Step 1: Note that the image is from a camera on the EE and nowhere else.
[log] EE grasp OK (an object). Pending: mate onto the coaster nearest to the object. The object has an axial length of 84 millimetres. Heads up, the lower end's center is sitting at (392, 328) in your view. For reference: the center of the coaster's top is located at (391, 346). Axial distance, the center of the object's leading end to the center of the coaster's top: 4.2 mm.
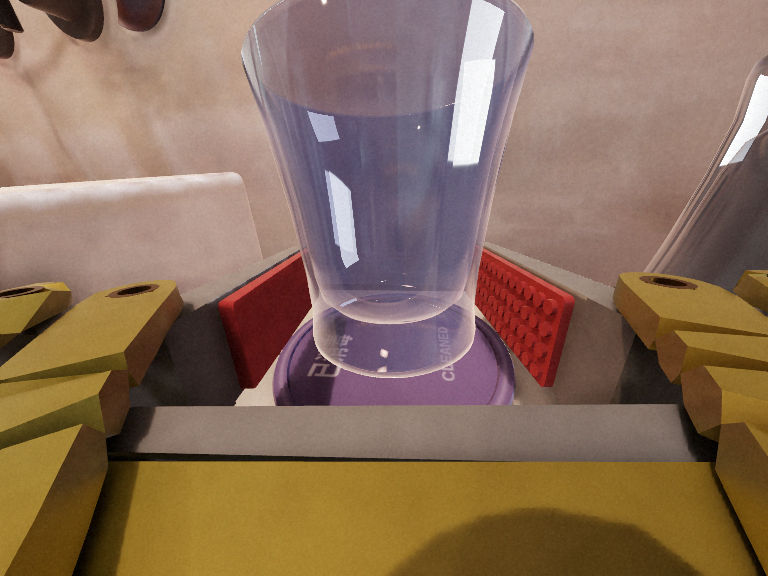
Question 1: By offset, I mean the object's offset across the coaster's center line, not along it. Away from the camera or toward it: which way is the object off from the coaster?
away
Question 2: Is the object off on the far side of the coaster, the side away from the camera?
Yes
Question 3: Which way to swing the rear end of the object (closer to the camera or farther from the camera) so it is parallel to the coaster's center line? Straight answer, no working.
Closer
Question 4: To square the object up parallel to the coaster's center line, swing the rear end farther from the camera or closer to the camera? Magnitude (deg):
6° closer
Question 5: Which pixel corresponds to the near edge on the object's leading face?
(396, 381)
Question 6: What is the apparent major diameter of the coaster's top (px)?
245
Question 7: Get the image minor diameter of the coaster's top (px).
177
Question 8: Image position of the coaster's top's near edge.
(396, 471)
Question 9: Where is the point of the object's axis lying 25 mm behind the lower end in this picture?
(391, 270)
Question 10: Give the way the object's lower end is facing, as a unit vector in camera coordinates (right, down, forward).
[0.04, 0.93, 0.35]
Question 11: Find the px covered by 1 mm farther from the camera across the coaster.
1.7
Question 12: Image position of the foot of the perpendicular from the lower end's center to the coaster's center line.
(390, 337)
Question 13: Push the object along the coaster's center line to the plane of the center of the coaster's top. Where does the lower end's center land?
(393, 336)
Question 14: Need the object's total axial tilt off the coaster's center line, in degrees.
6
